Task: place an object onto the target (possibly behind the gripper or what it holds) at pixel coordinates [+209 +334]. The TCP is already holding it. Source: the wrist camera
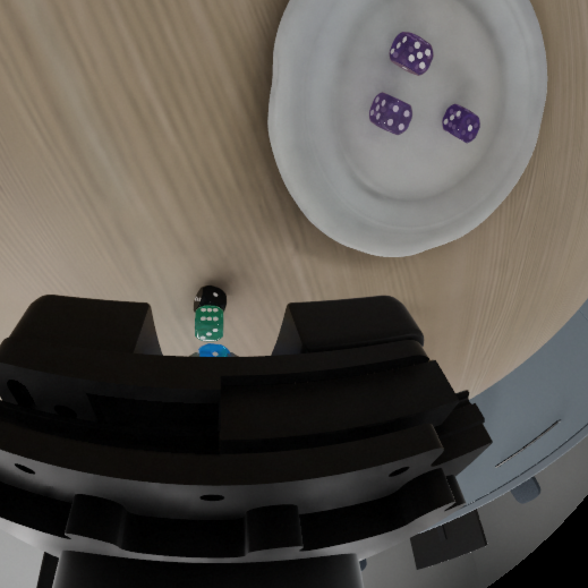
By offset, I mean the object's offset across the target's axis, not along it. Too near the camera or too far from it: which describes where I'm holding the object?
Too far from it.
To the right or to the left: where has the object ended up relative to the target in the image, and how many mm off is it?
To the right, 1.9 mm
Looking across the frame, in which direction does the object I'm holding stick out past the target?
To the right.
